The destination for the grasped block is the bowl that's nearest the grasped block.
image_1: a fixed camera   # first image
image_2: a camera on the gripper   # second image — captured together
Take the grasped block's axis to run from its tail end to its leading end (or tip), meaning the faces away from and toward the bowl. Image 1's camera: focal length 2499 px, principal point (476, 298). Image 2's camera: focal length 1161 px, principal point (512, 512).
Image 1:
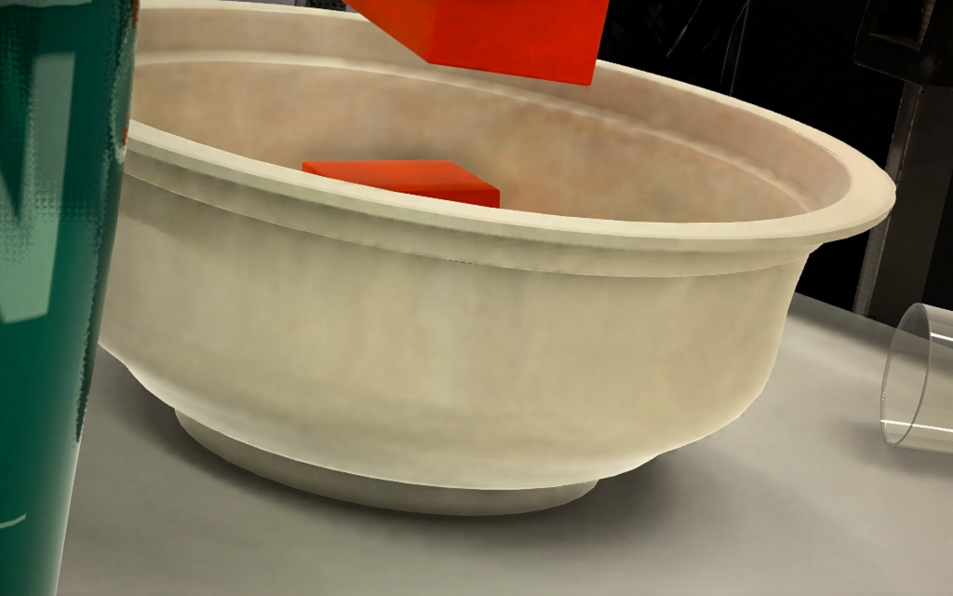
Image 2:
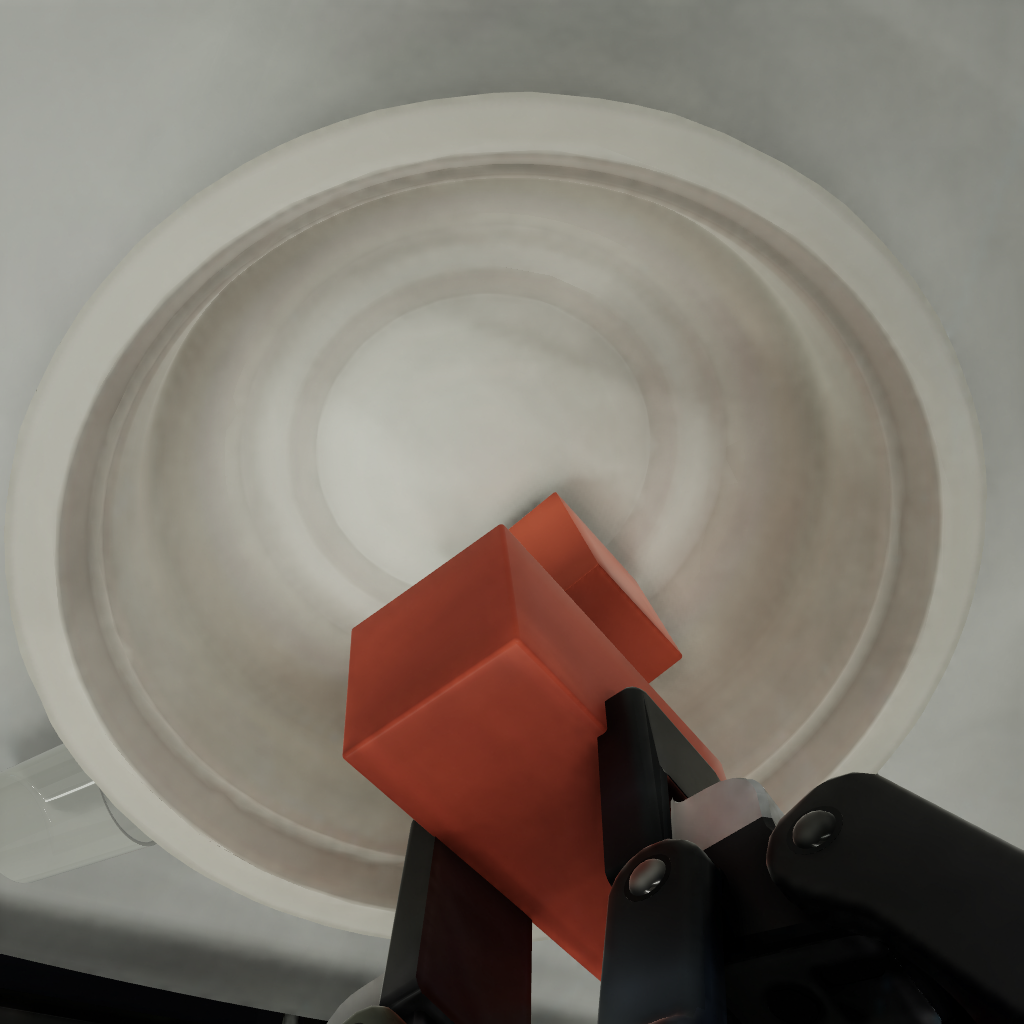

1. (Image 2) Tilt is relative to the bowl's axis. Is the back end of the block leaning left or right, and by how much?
Left, 1.9°
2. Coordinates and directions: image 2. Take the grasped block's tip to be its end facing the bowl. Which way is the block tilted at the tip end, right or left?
Right
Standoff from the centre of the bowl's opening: 8.9 mm
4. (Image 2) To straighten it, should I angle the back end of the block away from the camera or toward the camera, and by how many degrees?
Toward the camera, 1.6 degrees
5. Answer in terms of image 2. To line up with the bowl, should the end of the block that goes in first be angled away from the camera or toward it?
away
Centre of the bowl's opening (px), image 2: (513, 600)
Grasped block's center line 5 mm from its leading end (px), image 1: (460, 11)
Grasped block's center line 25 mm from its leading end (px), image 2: (561, 809)
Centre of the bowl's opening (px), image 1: (443, 103)
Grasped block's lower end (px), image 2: (544, 697)
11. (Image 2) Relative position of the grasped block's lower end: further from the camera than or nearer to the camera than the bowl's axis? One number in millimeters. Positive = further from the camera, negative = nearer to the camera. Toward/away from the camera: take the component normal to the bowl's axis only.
13.3
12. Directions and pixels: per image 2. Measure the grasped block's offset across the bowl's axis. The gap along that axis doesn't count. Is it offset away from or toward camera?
Away
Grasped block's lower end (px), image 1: (454, 39)
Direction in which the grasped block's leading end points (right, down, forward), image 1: [-0.20, 0.95, 0.24]
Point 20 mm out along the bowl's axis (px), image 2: (527, 673)
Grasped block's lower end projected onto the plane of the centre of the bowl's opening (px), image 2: (537, 665)
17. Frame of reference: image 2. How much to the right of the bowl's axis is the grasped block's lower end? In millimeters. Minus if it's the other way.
1.9
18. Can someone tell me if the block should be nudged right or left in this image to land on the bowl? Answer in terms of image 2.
It should be nudged left.
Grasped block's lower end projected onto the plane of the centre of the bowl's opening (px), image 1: (446, 89)
